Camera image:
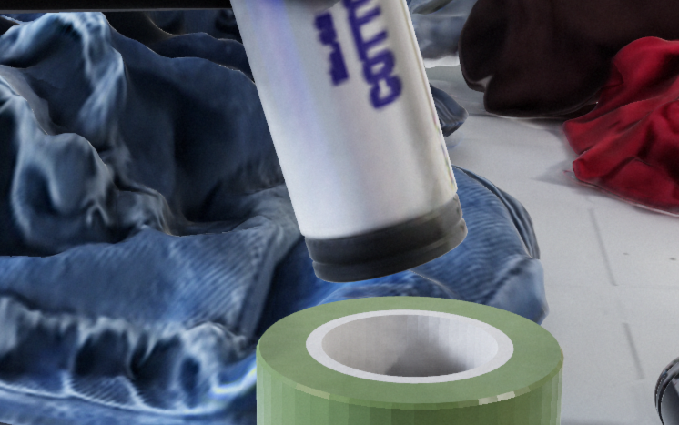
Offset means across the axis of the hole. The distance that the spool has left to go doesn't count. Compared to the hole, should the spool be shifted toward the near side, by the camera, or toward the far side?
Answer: Toward the far side, 3 mm.
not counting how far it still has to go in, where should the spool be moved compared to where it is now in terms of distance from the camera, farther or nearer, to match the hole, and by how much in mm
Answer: farther, 3 mm
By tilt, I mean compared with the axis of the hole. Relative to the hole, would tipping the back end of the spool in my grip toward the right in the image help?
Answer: Yes
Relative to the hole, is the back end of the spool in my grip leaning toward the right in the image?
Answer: No
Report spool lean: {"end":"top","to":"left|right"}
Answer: {"end":"top","to":"left"}
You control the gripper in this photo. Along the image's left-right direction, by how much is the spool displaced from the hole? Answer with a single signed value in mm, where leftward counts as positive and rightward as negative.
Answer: +2 mm
